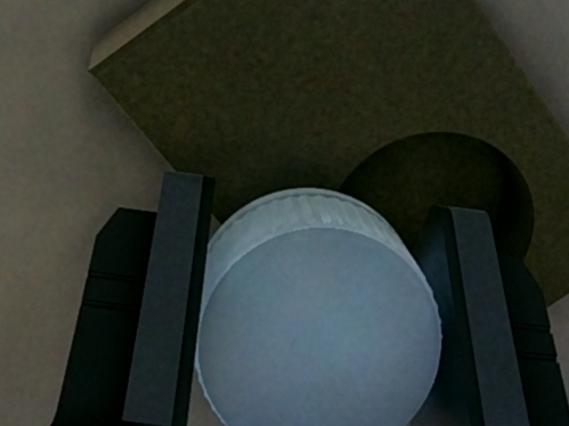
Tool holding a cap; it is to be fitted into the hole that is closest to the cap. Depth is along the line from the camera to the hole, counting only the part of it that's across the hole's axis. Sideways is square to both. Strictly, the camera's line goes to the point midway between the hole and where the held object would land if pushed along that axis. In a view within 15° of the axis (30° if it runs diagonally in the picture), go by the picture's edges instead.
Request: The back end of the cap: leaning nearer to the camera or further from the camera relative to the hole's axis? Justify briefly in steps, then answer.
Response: If it were straight, the cap would be seen about 32° from end-on
It's seen about 20° from end-on
Its back end leans 32 - 20 = 12° nearer to the camera, so its leading end points further from the camera
So: Nearer

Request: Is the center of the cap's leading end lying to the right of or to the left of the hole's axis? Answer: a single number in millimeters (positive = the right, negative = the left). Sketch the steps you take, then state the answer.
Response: Leading end at (304, 297), hole at (430, 229)
Gap along the axis ≈ 16.5 mm
Pushed straight in, it lands at (291, 239)
Its miss has a component of 134.0 px to the left
Scale that way ≈ 6.53 px/mm
Offset = 134.0 / 6.53 = 20.5 mm
So: -20.5
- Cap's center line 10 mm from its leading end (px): (312, 323)
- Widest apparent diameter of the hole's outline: 212 px
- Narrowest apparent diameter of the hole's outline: 185 px
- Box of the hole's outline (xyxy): [326, 132, 534, 321]
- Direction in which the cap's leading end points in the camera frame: [-0.06, -0.10, 0.99]
